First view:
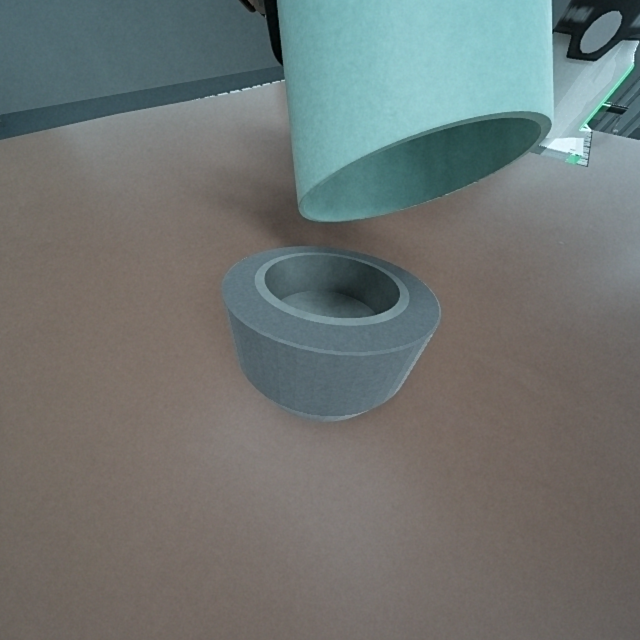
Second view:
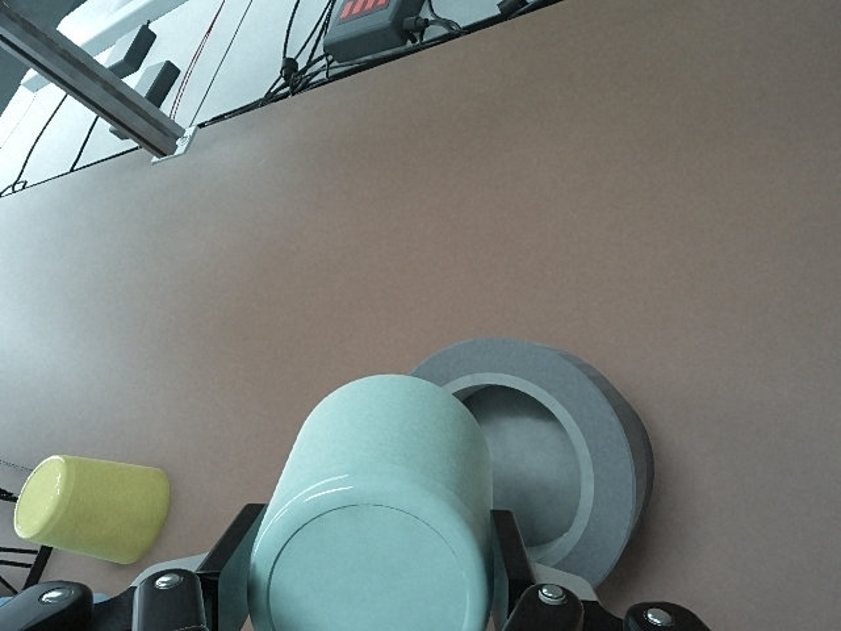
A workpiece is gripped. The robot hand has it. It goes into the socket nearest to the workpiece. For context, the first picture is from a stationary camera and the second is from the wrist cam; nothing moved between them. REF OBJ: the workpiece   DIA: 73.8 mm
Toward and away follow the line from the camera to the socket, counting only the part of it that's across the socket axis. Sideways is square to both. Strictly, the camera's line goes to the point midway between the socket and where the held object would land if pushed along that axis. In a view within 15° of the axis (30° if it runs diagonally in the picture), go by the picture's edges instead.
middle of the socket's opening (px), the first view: [332, 278]
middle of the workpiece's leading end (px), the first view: [397, 191]
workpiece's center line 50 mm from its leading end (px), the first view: [383, 7]
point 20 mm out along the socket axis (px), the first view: [338, 241]
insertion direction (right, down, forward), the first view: [-0.10, 0.79, 0.61]
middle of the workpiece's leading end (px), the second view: [391, 472]
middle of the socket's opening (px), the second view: [490, 473]
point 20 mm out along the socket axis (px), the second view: [473, 481]
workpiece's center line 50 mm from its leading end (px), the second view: [379, 537]
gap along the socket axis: 44 mm
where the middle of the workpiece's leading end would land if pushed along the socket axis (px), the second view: [441, 456]
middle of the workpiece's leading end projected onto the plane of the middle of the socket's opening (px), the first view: [367, 295]
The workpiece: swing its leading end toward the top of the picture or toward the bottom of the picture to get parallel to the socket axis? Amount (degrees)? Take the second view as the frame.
down, 20 deg
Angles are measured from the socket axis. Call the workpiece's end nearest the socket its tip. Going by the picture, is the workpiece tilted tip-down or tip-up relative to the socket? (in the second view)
tip-up
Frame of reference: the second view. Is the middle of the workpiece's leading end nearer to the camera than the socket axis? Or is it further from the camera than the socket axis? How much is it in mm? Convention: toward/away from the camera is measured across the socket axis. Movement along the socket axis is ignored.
further, 19 mm
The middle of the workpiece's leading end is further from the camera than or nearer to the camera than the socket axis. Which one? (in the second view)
further
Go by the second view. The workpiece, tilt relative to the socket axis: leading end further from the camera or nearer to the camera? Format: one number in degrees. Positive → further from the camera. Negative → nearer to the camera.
20
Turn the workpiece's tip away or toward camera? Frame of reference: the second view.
toward
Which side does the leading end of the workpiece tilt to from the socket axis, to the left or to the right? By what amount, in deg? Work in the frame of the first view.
right, 20 deg
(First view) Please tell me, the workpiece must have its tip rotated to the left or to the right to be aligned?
To the left.
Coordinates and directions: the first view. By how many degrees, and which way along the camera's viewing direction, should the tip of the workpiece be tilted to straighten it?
19° away from the camera
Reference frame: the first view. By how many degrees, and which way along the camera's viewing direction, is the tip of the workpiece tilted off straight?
19° toward the camera
